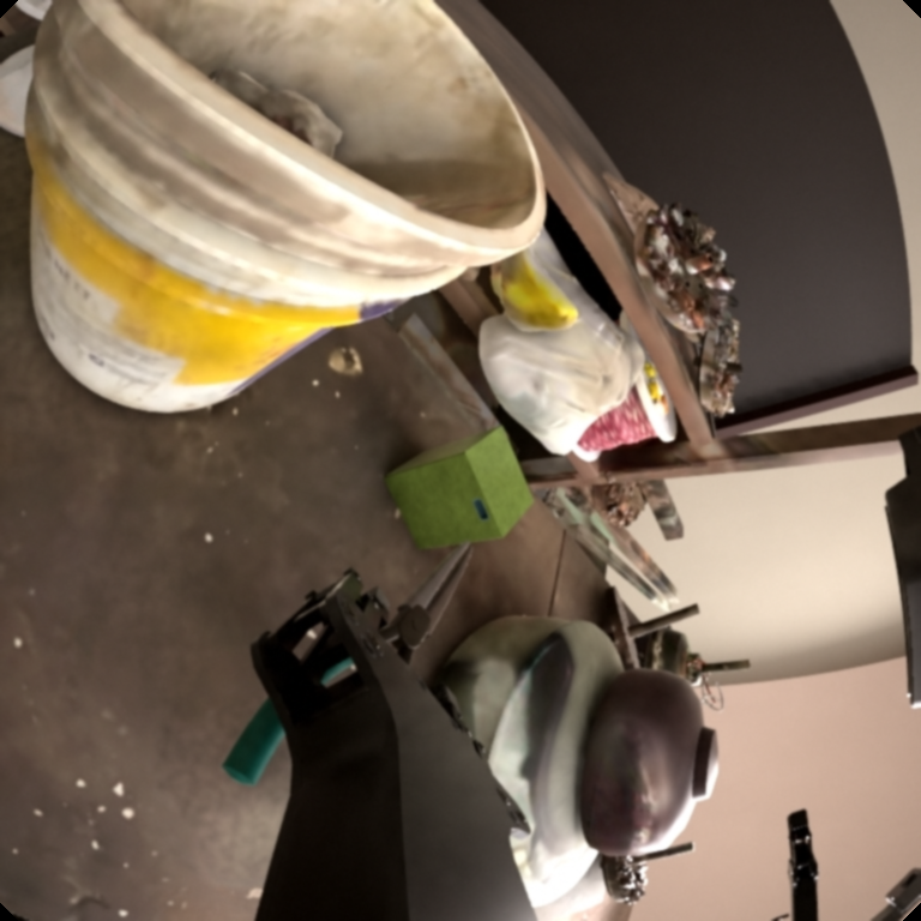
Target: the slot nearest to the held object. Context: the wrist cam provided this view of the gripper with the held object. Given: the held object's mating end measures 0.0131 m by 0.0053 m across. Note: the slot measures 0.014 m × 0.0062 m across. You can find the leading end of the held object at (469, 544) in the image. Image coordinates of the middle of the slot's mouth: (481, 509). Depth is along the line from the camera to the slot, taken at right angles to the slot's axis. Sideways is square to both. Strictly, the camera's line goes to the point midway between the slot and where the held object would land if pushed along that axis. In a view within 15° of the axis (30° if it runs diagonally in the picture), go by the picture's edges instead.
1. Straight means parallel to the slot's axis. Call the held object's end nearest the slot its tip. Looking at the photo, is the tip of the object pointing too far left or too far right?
It's pointing too far left.
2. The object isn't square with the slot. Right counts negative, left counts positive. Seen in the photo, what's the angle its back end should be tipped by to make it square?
4.5°
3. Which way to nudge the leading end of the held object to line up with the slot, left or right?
left
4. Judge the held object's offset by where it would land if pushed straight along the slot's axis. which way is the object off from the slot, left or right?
right
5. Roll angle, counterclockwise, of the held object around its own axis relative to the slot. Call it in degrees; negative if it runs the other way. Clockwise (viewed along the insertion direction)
8.6
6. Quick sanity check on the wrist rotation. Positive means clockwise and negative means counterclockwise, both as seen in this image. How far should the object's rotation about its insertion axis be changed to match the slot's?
8.6°
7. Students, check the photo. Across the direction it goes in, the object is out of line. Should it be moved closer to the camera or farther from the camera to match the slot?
Closer
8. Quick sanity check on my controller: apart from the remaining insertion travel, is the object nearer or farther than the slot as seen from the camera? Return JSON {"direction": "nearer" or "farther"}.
{"direction": "farther"}
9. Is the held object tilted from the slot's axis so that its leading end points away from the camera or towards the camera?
away
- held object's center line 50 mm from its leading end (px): (439, 587)
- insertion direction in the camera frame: [0.51, -0.37, 0.78]
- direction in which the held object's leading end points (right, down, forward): [0.32, -0.27, 0.91]
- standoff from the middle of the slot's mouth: 26.6 mm
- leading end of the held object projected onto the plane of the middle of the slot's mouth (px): (489, 523)
